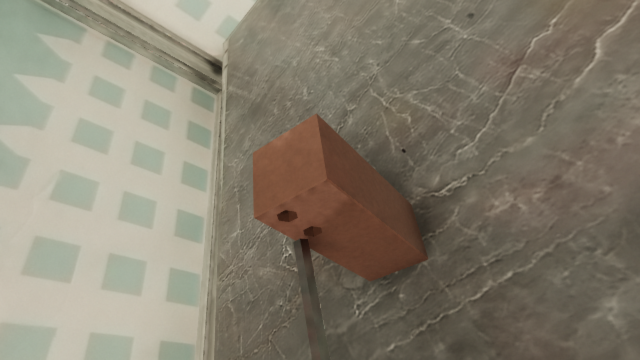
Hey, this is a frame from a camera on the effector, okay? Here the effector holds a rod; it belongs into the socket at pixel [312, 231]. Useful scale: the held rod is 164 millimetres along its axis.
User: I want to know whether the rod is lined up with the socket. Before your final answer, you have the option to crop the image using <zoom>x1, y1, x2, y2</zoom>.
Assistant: <zoom>220, 180, 370, 330</zoom>
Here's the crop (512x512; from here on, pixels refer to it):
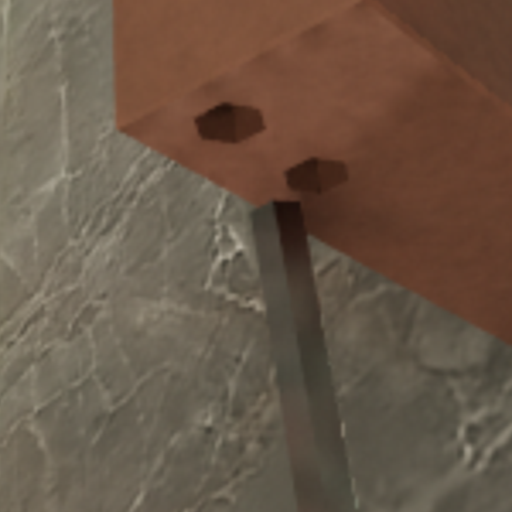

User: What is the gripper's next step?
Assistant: Swing the rod's rear end 4 deg to the left, pivoting on its leading end. Shift the rod 3.9 mm to the right and 2.1 mm toward the viewer. Then push it straight in.

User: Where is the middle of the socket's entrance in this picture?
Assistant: (316, 175)

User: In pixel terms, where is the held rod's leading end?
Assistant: (276, 213)

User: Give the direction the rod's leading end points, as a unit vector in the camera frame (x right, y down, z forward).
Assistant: [-0.18, -0.77, 0.62]

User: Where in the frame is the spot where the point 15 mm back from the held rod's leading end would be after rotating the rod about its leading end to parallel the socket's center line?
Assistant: (292, 373)

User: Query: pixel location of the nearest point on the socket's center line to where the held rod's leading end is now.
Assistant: (319, 197)

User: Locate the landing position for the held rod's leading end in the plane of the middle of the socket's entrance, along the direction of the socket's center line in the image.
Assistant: (274, 192)
